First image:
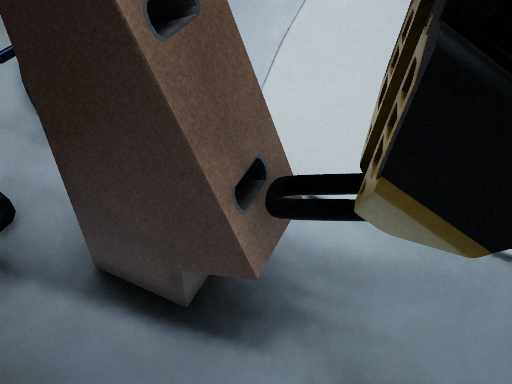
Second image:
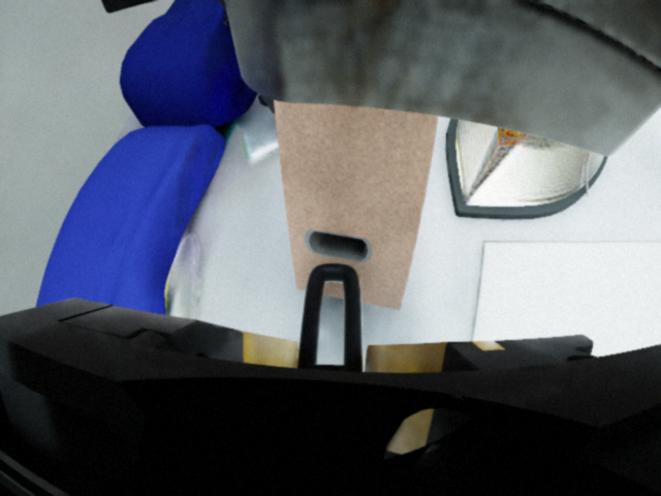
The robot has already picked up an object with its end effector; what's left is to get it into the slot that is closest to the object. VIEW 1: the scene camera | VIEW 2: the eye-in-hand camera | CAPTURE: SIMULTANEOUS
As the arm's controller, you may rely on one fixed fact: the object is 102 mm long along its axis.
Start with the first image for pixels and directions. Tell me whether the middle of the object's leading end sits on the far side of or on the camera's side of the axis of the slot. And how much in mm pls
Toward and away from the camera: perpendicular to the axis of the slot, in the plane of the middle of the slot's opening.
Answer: Far side, 4 mm

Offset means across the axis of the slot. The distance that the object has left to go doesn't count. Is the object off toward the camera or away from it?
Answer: away

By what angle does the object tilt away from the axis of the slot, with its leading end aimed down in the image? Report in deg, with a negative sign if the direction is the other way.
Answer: 1

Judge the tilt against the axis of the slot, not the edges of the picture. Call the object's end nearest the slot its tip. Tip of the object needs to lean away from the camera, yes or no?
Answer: Yes
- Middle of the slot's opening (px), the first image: (251, 183)
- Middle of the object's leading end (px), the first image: (266, 197)
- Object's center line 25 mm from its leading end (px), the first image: (334, 197)
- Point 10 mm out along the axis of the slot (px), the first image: (274, 183)
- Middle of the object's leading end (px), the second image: (334, 265)
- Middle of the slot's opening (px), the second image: (337, 246)
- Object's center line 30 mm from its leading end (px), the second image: (330, 340)
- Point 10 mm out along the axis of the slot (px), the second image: (330, 264)
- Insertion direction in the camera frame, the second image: [0.27, -0.65, 0.71]
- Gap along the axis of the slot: 4 mm
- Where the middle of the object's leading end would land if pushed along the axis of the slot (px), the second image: (337, 258)
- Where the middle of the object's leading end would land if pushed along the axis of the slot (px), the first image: (257, 197)

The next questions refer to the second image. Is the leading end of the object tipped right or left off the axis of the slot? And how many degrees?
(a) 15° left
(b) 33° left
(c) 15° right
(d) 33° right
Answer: a
